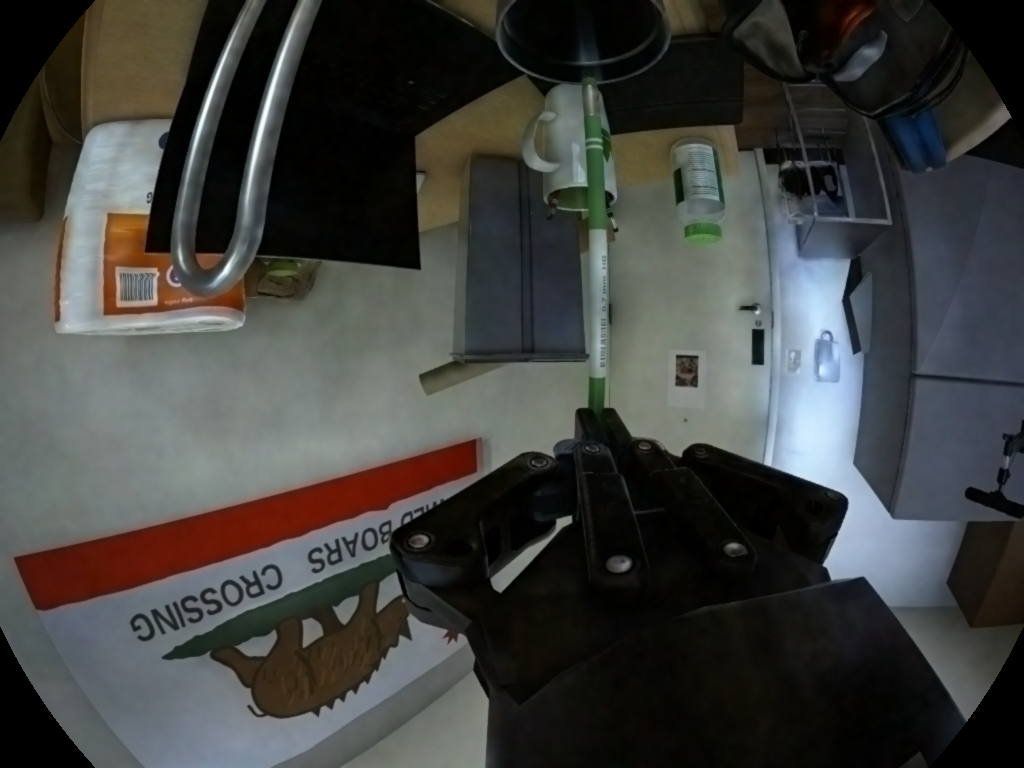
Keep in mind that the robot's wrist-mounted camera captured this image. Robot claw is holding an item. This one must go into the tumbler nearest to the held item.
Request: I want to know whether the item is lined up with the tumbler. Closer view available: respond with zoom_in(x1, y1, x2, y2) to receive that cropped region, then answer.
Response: zoom_in(450, 0, 740, 290)
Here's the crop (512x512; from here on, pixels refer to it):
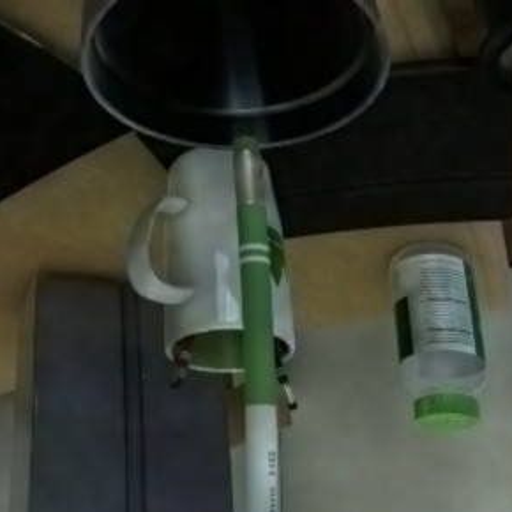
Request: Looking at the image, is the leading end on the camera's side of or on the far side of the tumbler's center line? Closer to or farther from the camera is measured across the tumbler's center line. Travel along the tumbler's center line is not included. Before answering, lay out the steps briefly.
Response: Leading end at [245, 139], tumbler at [236, 67]
Gap along the axis ≈ 28.0 mm
Pushed straight in, it lands at [236, 63]
Its miss has a component of 3.8 px towards the camera
Scale that way ≈ 2.45 px/mm
Offset = 3.8 / 2.45 = 1.6 mm
Final answer: Camera's side
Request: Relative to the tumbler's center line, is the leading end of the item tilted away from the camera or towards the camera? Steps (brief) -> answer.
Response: Leading end at [245, 139]
50 mm back along its center line: [258, 329]
If it were straight, that would be at [260, 317]
The difference has a component of 14.7 px away from the camera
At about 1.73 px/mm, that's 14.7 / 1.73 = 8.5 mm
Its tail end leans asin(8.5 / 50) = 10° that way, so its leading end points towards the camera
Final answer: Towards
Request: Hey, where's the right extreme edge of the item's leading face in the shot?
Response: [258, 139]
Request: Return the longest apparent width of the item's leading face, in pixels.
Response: 26 px
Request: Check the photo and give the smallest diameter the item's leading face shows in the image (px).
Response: 11 px
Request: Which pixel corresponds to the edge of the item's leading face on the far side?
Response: [246, 145]
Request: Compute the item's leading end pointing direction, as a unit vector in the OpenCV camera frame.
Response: [-0.03, -0.96, -0.27]
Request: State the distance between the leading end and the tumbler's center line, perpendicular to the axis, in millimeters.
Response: 1.5 mm
